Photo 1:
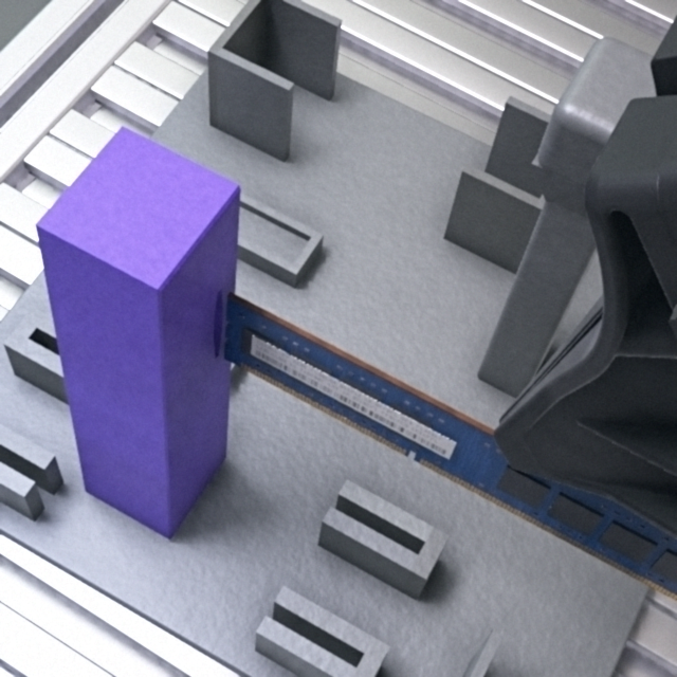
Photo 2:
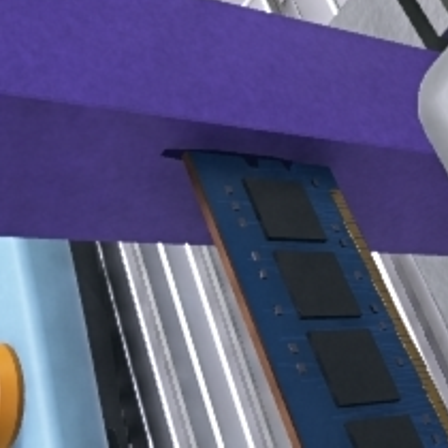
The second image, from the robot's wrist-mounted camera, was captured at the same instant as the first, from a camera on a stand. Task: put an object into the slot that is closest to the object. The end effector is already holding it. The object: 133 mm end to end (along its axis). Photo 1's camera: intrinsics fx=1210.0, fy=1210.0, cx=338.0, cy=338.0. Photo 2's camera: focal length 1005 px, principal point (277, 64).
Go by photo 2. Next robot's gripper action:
Move the object 2.8 mm to the left. Then slide it straight in.

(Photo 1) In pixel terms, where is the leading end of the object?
(226, 326)

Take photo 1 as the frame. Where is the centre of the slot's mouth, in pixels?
(218, 325)

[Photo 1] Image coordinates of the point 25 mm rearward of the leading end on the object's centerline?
(314, 373)

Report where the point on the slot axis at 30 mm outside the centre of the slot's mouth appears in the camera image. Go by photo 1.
(324, 382)

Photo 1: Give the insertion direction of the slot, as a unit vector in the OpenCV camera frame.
[-0.87, -0.46, 0.17]

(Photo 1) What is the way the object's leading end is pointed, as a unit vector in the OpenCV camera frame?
[-0.87, -0.46, 0.16]

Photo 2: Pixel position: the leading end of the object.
(259, 161)

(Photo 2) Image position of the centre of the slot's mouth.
(241, 161)

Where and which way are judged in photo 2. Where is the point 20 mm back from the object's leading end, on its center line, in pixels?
(304, 264)

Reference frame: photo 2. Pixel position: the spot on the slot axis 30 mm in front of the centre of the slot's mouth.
(307, 322)

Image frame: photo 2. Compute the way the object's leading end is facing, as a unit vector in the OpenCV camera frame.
[-0.35, -0.73, 0.59]

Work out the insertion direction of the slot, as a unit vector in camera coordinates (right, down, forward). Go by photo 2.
[-0.35, -0.73, 0.59]

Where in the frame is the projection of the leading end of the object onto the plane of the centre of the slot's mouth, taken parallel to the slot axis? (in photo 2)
(256, 155)

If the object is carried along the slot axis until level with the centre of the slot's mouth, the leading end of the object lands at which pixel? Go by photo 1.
(222, 324)

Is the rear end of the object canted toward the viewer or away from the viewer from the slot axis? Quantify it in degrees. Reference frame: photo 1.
0.5 degrees away

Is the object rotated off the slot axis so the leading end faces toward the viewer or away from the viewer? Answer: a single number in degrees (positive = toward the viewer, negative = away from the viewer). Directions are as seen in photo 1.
+0.5
